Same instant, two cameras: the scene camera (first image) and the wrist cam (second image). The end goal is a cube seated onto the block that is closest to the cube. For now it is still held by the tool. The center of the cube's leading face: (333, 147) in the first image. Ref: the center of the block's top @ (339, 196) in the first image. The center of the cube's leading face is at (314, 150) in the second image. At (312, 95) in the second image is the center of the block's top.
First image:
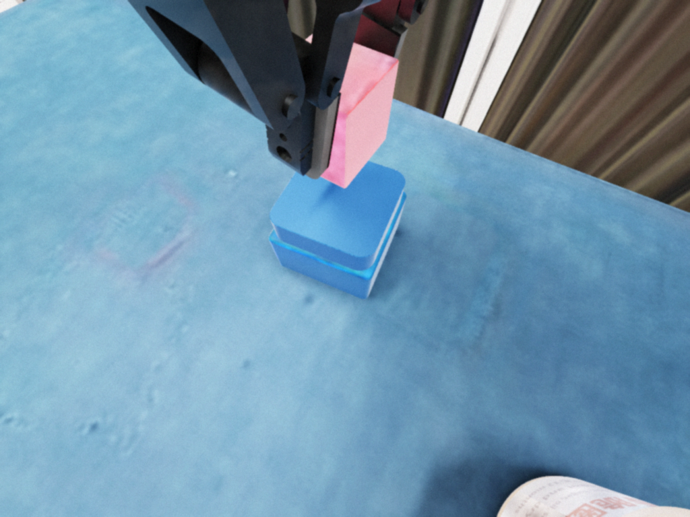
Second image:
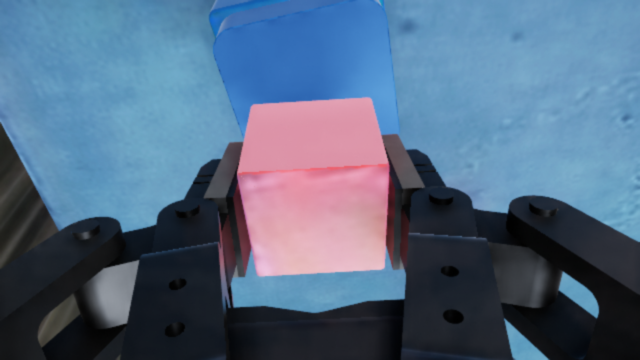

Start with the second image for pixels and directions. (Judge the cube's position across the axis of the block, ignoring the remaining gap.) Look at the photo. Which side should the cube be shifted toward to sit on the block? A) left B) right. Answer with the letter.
B
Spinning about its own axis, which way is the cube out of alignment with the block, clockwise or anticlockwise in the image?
It's out clockwise.
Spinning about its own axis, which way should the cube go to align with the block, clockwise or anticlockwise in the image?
It should go anticlockwise.
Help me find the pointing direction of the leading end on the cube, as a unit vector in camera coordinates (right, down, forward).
[-0.03, -0.59, 0.81]
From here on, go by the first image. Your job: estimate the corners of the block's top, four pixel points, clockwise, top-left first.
(314, 142), (410, 173), (371, 262), (262, 220)
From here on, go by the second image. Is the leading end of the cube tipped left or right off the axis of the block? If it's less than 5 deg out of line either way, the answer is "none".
none
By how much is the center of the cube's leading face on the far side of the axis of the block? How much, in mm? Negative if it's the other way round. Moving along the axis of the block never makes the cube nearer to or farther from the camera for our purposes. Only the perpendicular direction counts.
3.3
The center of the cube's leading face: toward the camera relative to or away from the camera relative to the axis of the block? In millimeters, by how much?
away, 3.3 mm
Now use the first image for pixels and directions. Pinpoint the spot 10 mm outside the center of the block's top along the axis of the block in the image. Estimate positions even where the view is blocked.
(339, 184)
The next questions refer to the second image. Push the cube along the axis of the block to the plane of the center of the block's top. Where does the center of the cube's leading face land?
(310, 103)
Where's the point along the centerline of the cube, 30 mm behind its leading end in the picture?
(316, 212)
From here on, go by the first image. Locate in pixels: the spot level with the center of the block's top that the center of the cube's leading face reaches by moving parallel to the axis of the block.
(335, 192)
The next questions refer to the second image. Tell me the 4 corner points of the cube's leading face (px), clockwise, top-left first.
(250, 103), (371, 96), (370, 191), (265, 198)
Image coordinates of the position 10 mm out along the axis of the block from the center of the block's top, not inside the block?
(314, 108)
